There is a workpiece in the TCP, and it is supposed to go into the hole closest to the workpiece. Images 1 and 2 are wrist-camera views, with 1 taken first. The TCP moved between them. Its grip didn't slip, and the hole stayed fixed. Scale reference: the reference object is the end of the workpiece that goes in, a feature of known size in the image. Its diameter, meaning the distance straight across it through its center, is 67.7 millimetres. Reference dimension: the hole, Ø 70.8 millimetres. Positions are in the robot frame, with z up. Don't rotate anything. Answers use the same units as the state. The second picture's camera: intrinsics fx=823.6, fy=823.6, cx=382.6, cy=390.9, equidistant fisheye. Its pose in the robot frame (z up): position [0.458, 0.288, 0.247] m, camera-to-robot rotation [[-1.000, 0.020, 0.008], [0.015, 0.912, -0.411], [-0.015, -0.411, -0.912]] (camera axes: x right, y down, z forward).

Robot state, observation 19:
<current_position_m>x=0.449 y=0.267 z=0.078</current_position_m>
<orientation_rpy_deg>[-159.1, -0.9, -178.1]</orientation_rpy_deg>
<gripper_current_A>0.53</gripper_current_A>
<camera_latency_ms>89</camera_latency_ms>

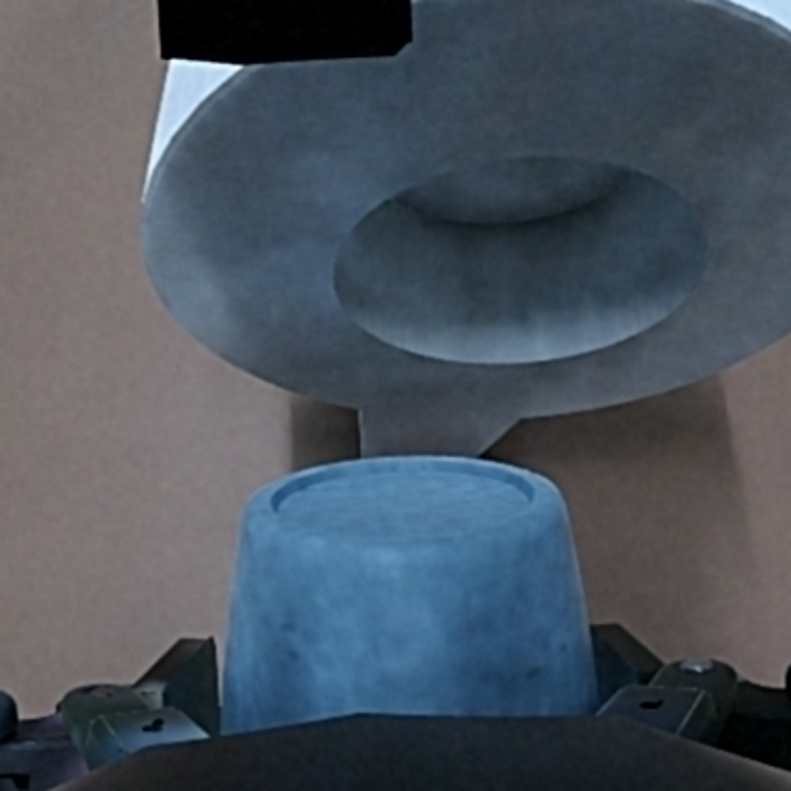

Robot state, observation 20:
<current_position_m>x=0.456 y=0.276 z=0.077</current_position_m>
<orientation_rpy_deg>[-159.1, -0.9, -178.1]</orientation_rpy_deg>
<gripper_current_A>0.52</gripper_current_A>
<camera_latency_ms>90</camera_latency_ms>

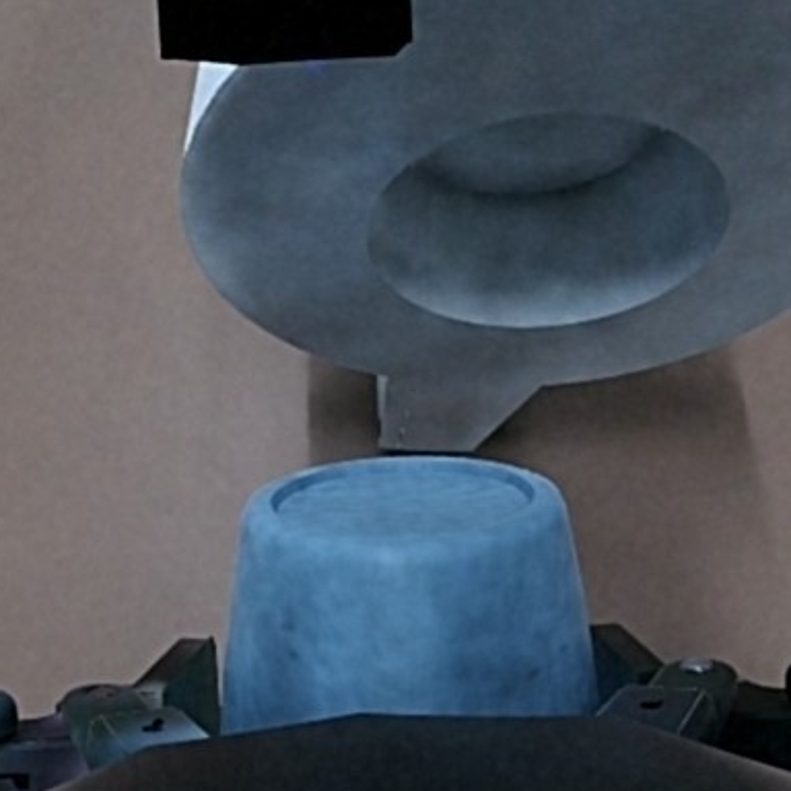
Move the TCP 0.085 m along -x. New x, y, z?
x=0.371 y=0.276 z=0.077

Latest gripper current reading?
0.52 A
